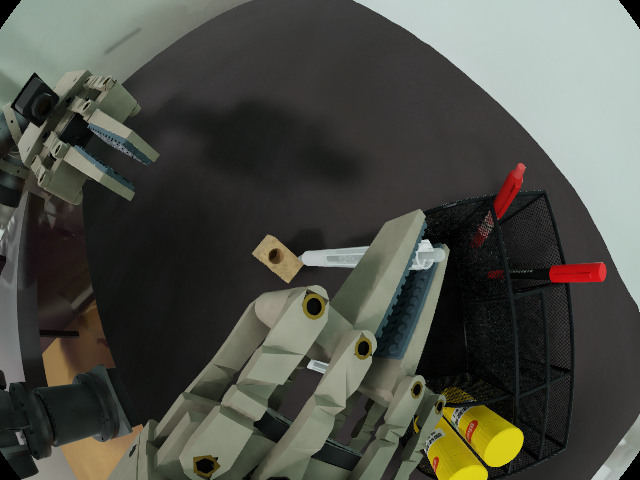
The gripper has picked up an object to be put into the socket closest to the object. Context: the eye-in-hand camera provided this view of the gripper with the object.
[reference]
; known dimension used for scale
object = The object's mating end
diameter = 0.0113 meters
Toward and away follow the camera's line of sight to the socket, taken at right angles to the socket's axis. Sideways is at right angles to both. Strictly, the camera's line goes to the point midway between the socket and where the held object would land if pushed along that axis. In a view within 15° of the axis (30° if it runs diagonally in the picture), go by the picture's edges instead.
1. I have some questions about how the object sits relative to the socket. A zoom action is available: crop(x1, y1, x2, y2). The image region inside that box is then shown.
crop(240, 200, 340, 300)
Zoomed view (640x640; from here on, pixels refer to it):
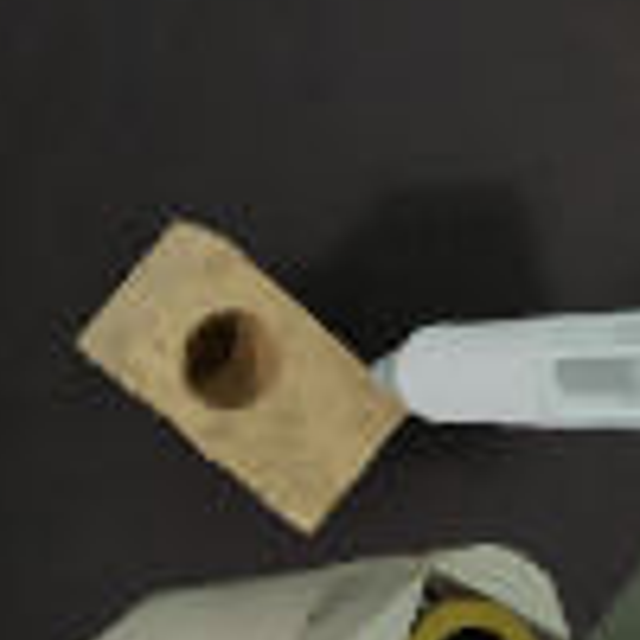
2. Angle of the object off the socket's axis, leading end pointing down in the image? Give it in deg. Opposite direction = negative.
9
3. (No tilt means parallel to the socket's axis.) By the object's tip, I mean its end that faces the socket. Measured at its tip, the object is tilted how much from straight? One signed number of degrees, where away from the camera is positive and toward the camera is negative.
+8°
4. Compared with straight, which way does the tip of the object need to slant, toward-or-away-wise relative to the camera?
Toward the camera
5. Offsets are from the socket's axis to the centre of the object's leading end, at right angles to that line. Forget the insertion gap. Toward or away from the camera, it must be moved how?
Toward the camera
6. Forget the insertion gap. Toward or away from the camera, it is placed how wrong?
Too far away from the camera
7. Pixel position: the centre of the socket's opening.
(231, 360)
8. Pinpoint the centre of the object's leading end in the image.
(386, 374)
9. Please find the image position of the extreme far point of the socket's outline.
(274, 382)
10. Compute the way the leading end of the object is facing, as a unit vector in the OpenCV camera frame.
[-0.42, 0.07, 0.90]
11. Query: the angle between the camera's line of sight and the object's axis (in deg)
21 degrees
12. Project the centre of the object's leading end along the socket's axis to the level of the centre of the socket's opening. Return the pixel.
(362, 362)
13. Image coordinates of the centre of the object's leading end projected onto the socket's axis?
(251, 372)
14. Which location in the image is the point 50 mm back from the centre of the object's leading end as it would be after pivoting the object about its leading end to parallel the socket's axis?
(576, 462)
